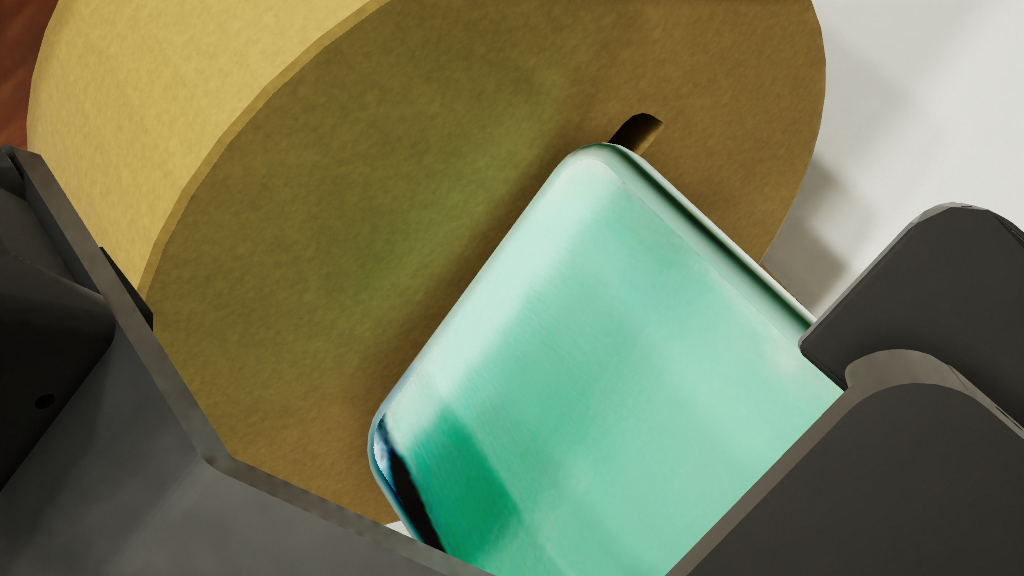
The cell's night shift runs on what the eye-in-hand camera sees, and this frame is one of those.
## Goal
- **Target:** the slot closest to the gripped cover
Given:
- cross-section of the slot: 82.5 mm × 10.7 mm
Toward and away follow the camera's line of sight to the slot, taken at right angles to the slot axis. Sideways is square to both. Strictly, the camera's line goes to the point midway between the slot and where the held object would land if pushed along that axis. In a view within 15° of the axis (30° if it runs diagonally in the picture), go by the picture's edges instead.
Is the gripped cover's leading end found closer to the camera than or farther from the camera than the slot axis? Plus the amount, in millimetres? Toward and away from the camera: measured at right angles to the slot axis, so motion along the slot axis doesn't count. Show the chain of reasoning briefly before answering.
Leading end at (472, 291), slot at (517, 275)
Gap along the axis ≈ 4.7 mm
Pushed straight in, it lands at (460, 275)
Its miss has a component of 34.4 px closer to the camera
Scale that way ≈ 2.97 px/mm
Offset = 34.4 / 2.97 = 11.6 mm
Final answer: 11.6 mm closer
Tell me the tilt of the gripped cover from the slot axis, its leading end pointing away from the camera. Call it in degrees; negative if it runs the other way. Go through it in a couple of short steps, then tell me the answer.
Leading end at (472, 291)
50 mm back along its center line: (626, 480)
If it were straight, that would be at (620, 491)
The difference has a component of 4.3 px closer to the camera
At about 2.46 px/mm, that's 4.3 / 2.46 = 1.7 mm
Its rear end leans asin(1.7 / 50) = 2° that way, so its leading end points farther from the camera
Final answer: 2
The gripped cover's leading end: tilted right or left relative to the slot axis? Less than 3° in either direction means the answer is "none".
none
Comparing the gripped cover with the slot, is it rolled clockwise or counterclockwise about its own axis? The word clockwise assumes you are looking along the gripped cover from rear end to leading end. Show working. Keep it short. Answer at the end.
Across its leading end, its midline runs from (374, 423) to (579, 147)
Matched to the slot, that would run from (371, 423) to (582, 148)
So it's rolled about 2° counterclockwise
Final answer: counterclockwise
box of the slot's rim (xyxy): [388, 113, 663, 420]
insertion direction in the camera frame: [-0.50, -0.65, 0.56]
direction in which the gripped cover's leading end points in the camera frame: [-0.52, -0.61, 0.59]
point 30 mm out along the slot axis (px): (599, 380)
